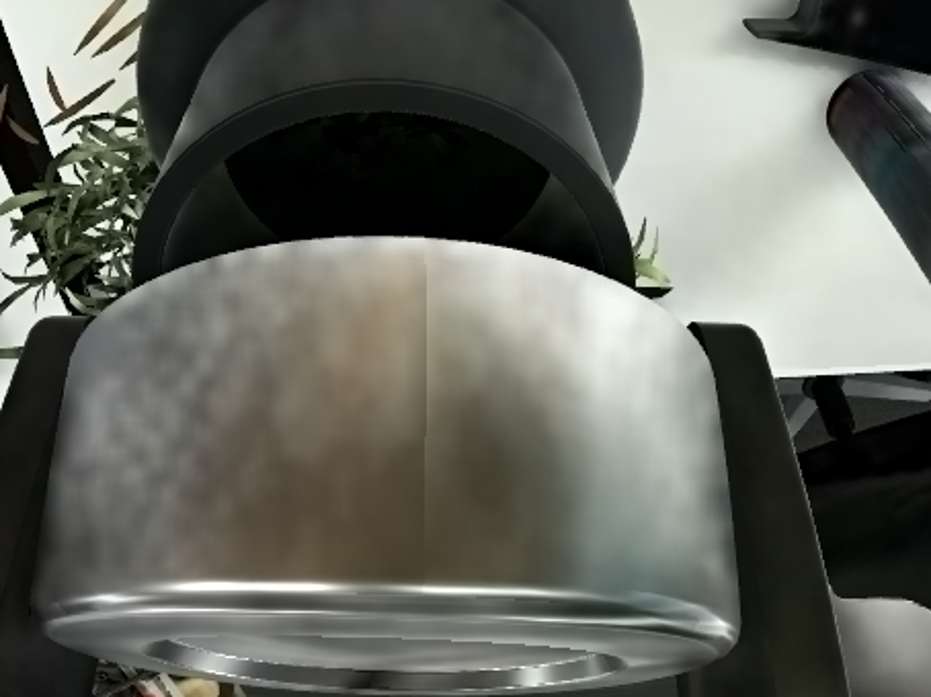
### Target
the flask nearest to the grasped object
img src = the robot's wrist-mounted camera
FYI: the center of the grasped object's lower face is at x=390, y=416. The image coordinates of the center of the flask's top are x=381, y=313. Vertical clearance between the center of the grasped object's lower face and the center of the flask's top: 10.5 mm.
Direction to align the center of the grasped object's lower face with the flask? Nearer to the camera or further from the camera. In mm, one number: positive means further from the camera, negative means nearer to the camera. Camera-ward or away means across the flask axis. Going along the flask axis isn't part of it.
-3.0
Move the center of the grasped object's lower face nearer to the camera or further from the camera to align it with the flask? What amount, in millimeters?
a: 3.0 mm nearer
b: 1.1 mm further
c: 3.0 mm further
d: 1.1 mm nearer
a
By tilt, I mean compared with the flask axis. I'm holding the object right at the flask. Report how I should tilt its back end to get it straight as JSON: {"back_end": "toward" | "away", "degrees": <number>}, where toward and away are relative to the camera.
{"back_end": "toward", "degrees": 18.6}
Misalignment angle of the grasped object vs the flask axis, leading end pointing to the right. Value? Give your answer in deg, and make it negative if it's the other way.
-0.4
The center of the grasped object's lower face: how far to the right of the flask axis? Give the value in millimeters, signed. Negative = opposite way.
1.2
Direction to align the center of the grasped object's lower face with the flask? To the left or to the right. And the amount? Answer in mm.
left, 1.2 mm
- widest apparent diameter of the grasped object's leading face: 640 px
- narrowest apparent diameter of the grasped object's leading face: 278 px
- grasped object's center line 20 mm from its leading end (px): x=383, y=639
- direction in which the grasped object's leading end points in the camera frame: [0.05, -0.91, 0.40]
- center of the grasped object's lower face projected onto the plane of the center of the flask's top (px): x=393, y=337
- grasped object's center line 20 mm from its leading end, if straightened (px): x=384, y=614
